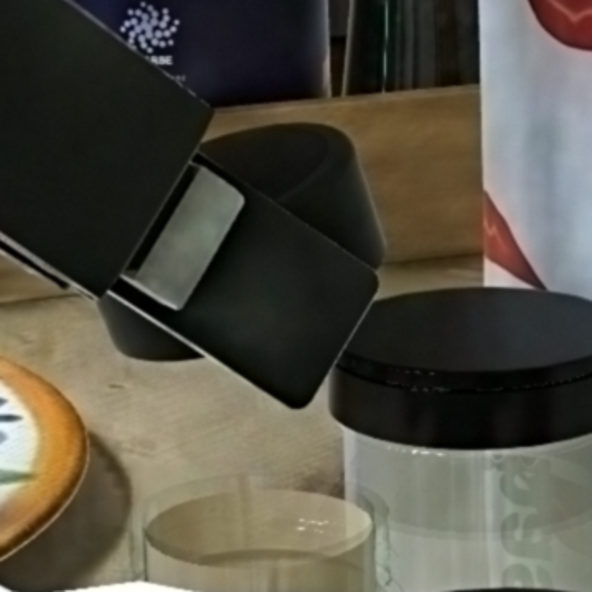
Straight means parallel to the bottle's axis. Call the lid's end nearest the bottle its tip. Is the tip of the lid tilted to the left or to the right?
The tip is tilted to the right.
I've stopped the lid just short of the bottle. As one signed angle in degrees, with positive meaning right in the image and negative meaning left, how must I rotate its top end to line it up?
17°
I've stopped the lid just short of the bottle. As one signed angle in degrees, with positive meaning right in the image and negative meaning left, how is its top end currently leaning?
-17°
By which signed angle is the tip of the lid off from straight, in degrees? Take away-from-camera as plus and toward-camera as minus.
+6°
